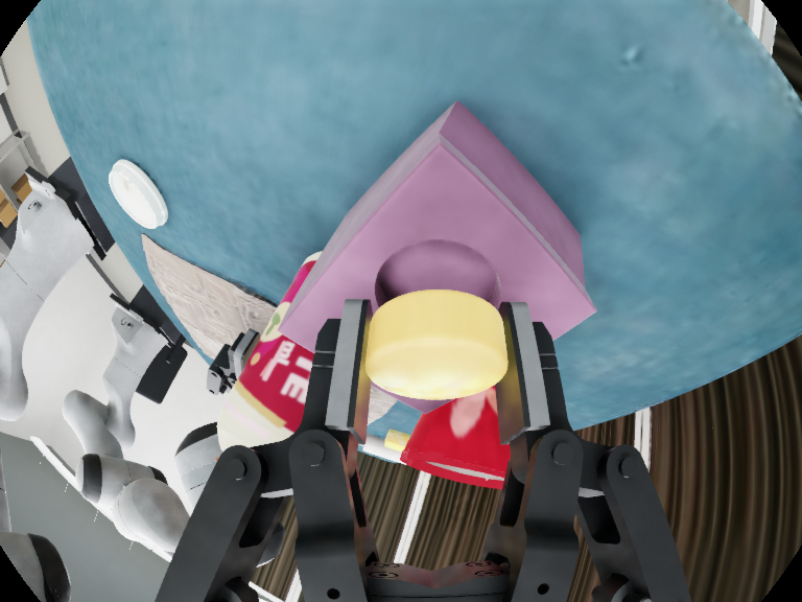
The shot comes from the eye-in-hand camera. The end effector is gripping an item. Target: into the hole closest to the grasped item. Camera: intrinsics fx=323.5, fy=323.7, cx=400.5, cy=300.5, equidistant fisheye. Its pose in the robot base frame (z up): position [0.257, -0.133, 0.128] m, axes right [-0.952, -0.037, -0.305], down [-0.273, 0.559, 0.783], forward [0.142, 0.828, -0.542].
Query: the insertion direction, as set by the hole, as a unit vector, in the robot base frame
[0.20, 0.28, -0.94]
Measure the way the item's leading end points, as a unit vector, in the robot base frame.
[0.26, 0.04, -0.96]
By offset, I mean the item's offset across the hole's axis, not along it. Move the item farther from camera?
Yes
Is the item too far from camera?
No
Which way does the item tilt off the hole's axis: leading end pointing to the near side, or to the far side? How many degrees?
14° to the near side
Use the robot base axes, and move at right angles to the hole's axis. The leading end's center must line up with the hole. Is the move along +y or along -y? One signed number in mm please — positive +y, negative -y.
+3.8
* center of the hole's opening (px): [437, 295]
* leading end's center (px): [437, 325]
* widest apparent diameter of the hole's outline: 126 px
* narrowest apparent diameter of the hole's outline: 100 px
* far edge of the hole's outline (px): [438, 340]
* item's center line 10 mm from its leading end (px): [438, 356]
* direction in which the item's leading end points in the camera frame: [0.04, -0.80, 0.59]
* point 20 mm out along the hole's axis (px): [438, 336]
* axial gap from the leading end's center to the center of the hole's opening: 19.5 mm
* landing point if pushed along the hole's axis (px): [437, 286]
